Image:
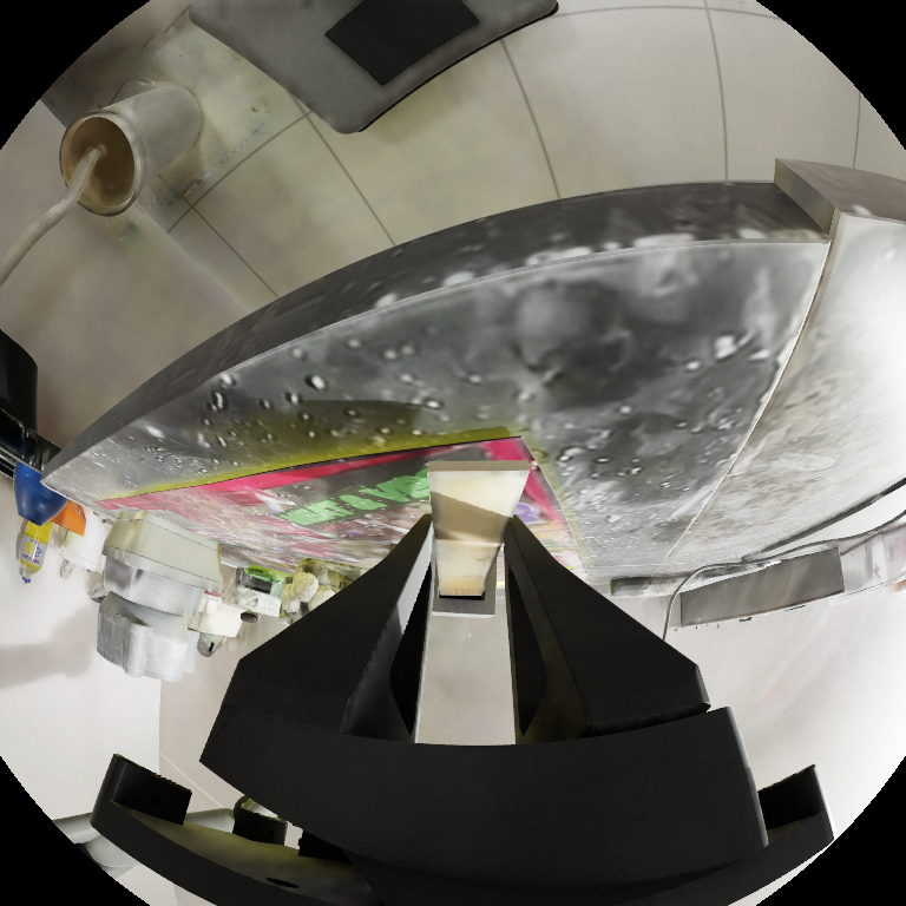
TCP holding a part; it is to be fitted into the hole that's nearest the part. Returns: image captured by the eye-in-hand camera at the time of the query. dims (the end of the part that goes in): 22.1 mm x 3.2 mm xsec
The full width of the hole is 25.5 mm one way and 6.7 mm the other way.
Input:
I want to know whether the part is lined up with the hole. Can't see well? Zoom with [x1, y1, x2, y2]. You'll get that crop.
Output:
[410, 500, 530, 620]
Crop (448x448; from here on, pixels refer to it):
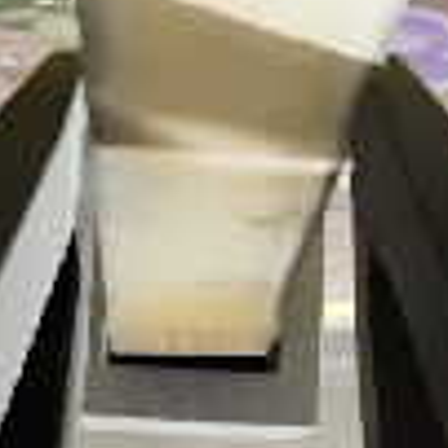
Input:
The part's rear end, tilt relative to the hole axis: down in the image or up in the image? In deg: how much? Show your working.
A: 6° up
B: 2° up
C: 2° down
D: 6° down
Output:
Leading end at (189, 345)
50 mm back along its center line: (200, 251)
If it were straight, that would be at (199, 300)
The difference has a component of 48.6 px up in the image
At about 8.92 px/mm, that's 48.6 / 8.92 = 5.4 mm
Its rear end leans asin(5.4 / 50) = 6° that way, so its leading end points down in the image
Final answer: A
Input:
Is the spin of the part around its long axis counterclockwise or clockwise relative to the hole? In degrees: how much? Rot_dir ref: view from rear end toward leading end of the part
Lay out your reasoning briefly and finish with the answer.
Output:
Across its leading end, its midline runs from (111, 343) to (266, 345)
Matched to the hole, that would run from (112, 340) to (266, 349)
So it's rolled about 3° counterclockwise
Final answer: counterclockwise, 3°
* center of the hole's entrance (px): (191, 347)
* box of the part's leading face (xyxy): [111, 332, 266, 356]
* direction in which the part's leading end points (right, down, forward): [0.00, 0.55, 0.84]
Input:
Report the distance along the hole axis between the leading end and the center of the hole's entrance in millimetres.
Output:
Can't tell exactly when looking along the axis: probably 0 to 9 mm. A side view would settle it.
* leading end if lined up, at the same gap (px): (191, 345)
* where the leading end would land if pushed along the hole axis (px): (188, 347)
